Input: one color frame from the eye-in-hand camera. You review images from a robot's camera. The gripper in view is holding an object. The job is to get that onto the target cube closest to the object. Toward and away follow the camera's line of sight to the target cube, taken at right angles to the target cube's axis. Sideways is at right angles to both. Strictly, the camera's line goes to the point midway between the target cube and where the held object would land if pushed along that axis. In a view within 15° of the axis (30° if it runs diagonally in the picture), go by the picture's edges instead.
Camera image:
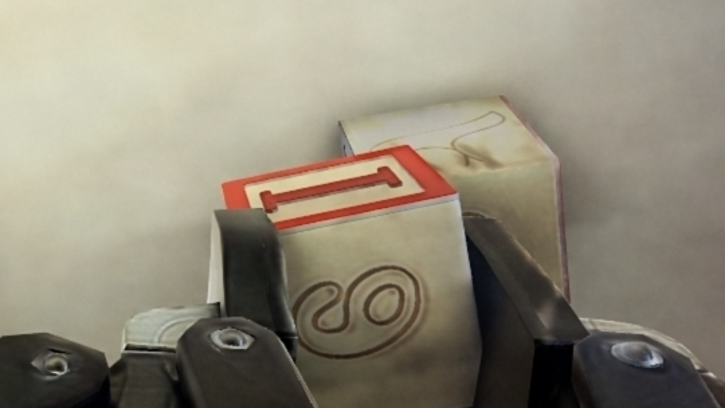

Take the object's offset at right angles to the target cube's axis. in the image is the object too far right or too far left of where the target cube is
too far left
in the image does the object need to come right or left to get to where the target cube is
right
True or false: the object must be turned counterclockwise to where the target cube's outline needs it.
False
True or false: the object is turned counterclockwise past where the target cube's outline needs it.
True
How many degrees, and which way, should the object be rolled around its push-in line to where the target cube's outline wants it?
2° clockwise.
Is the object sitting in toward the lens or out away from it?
in
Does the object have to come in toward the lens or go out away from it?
out
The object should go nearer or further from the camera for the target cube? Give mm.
Further, 13.7 mm.
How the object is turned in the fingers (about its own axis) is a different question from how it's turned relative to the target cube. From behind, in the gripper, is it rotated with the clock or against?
against
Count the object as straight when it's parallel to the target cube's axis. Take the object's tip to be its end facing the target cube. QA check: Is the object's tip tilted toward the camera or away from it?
The tip is tilted 8° away from the camera.
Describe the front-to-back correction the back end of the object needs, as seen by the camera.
Leaning away from the camera
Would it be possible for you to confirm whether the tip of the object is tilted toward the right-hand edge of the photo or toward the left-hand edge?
It is tilted toward the left-hand edge.
